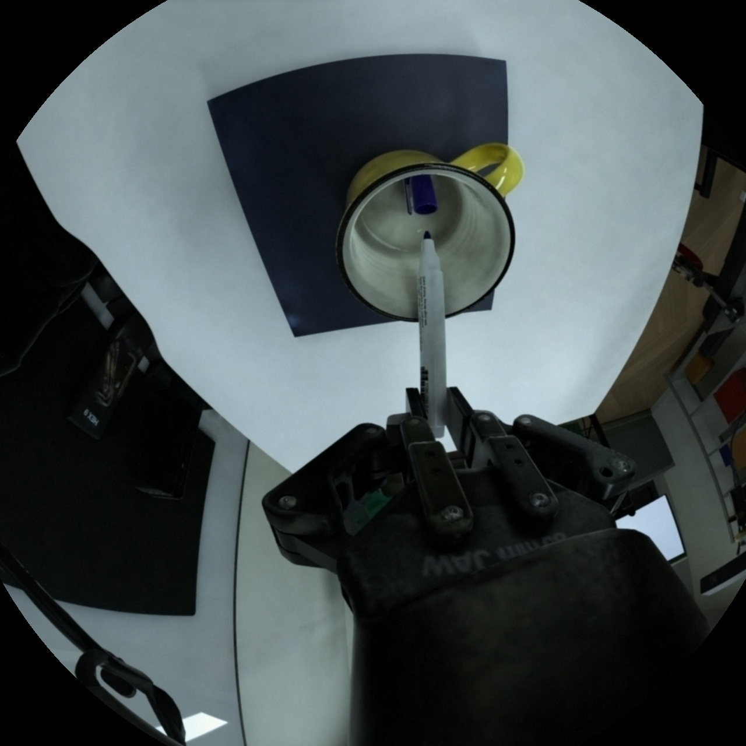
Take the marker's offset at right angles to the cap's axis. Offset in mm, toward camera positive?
4 mm
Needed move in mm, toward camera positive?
-4 mm
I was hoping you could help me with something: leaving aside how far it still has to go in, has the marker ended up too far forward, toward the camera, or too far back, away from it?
forward
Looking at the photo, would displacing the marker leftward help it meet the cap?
No
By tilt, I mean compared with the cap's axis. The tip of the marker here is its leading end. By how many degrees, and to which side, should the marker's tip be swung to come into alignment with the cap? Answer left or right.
4 degrees, left
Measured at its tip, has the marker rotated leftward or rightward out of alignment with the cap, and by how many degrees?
Rightward, 4°
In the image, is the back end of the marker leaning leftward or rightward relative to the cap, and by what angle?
Leftward, 4°
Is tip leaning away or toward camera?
away
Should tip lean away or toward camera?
toward
